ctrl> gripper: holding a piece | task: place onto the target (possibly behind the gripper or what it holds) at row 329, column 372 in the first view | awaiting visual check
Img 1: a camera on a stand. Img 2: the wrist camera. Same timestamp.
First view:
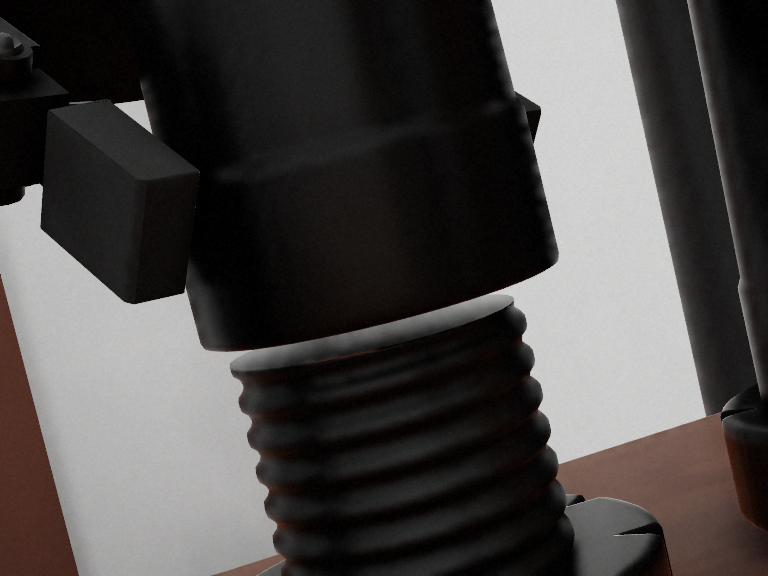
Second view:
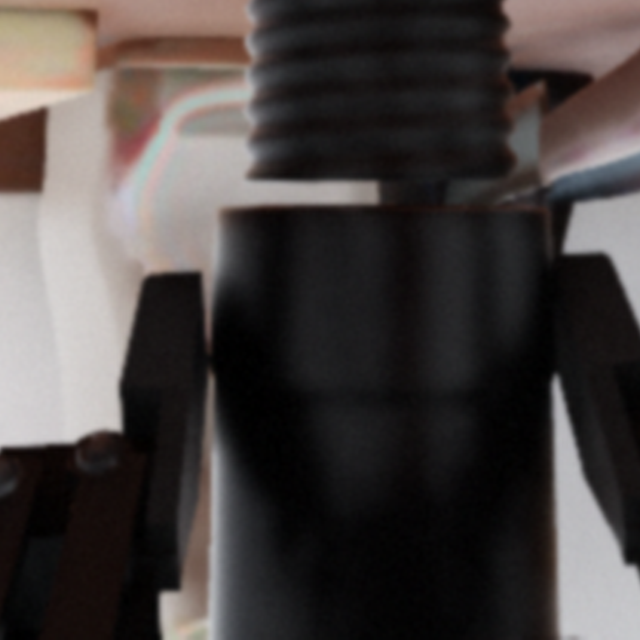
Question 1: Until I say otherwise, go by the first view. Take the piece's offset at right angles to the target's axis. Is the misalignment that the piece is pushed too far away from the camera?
No
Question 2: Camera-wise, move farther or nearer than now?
Farther
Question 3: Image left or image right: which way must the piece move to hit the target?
Image left
